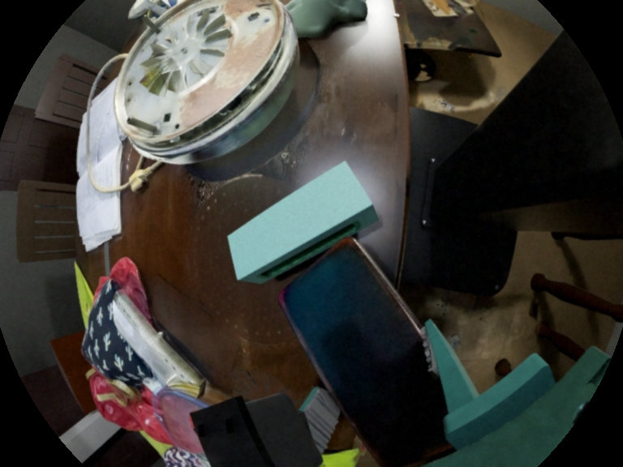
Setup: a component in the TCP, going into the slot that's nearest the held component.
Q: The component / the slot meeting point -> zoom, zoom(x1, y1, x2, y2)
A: zoom(110, 107, 470, 467)
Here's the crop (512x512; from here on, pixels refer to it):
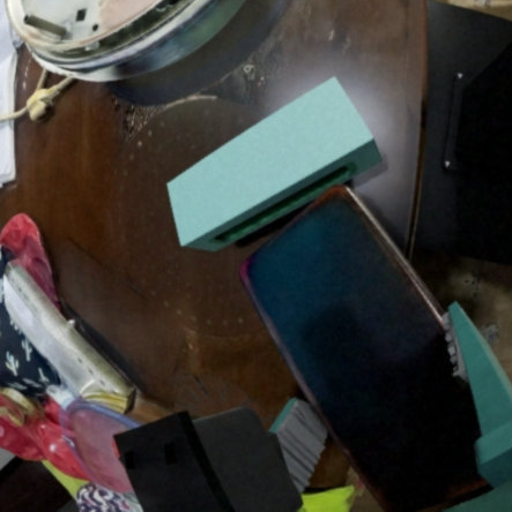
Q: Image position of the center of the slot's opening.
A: [280, 207]
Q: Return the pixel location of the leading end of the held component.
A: [286, 226]
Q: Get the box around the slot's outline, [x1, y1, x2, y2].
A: [212, 164, 352, 241]
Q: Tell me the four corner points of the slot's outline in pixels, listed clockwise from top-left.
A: [212, 238], [345, 164], [352, 174], [227, 241]
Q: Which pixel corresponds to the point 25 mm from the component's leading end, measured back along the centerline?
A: [313, 269]
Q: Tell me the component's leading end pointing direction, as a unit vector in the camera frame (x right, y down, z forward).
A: [-0.48, -0.72, 0.50]
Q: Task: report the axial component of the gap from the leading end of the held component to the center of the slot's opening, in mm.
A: 12
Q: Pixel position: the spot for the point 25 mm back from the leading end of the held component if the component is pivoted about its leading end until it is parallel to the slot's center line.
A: [305, 274]
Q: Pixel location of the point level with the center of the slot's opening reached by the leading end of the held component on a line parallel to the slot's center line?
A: [278, 206]
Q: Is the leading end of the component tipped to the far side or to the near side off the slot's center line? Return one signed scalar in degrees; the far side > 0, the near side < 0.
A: 5
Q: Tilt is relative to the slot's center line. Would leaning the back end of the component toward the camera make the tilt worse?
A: Yes
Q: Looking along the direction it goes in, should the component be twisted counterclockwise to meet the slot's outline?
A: No.
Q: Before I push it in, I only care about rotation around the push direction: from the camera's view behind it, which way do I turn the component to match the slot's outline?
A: Clockwise
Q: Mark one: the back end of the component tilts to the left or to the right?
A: right
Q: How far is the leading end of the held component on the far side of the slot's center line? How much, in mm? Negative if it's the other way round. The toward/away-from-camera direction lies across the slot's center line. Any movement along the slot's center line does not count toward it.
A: -2
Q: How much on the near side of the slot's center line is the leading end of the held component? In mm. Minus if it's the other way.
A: 2
